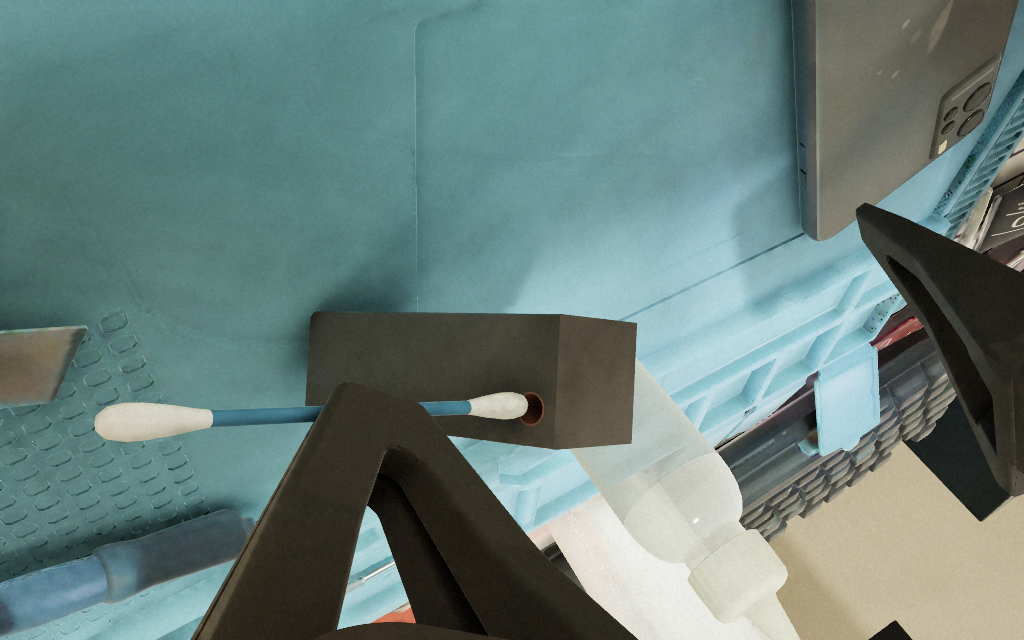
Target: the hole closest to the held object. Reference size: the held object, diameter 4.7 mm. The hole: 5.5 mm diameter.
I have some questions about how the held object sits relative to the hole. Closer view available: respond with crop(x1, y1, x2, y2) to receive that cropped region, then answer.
crop(390, 320, 570, 500)
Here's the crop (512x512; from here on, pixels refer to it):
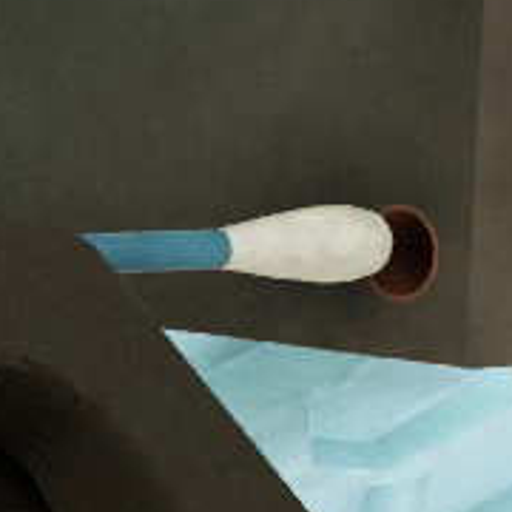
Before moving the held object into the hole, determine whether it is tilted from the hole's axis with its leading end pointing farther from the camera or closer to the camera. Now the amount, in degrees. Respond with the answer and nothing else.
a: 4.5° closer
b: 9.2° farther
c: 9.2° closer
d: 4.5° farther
a
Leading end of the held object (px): (382, 241)
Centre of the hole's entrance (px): (399, 252)
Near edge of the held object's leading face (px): (406, 241)
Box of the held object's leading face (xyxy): [360, 210, 406, 273]
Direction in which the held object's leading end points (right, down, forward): [0.68, 0.04, 0.73]
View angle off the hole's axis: 37.6°
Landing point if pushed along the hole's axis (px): (399, 241)
